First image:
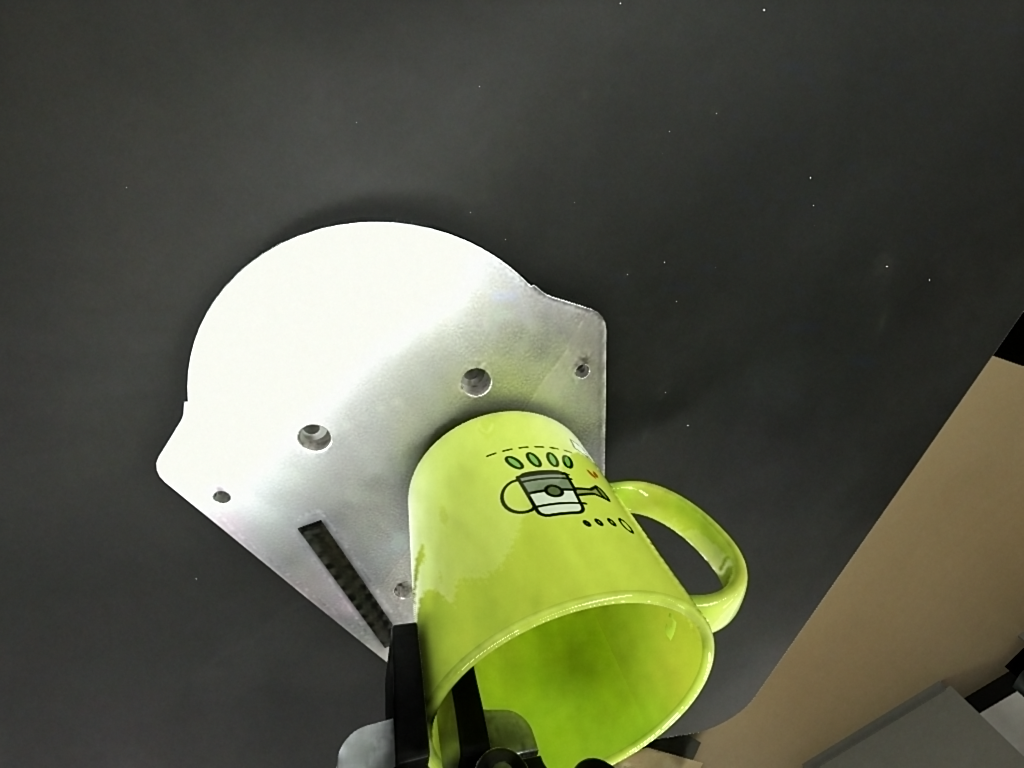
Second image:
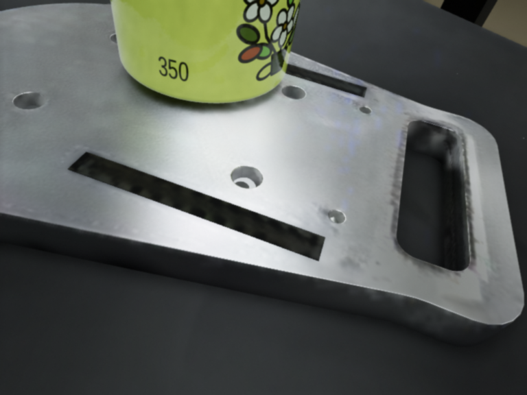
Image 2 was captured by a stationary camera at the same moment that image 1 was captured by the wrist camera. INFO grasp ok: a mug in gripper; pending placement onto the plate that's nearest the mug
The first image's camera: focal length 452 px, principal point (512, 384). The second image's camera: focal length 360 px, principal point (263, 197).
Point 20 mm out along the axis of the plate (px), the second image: (208, 68)
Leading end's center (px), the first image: (501, 488)
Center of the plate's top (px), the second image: (207, 107)
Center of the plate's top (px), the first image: (449, 522)
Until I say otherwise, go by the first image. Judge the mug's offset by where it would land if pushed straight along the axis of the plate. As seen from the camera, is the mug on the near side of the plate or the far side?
near
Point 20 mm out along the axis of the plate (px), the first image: (454, 554)
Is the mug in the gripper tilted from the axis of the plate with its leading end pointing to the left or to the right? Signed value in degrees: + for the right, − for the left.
-1
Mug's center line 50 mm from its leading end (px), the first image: (531, 574)
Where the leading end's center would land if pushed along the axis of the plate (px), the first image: (498, 480)
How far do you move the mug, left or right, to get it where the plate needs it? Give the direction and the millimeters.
27 mm left
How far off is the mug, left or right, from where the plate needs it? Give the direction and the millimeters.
27 mm right
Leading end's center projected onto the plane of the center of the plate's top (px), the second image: (206, 70)
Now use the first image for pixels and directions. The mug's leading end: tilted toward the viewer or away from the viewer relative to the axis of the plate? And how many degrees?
Away, 1 degree
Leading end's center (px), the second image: (206, 60)
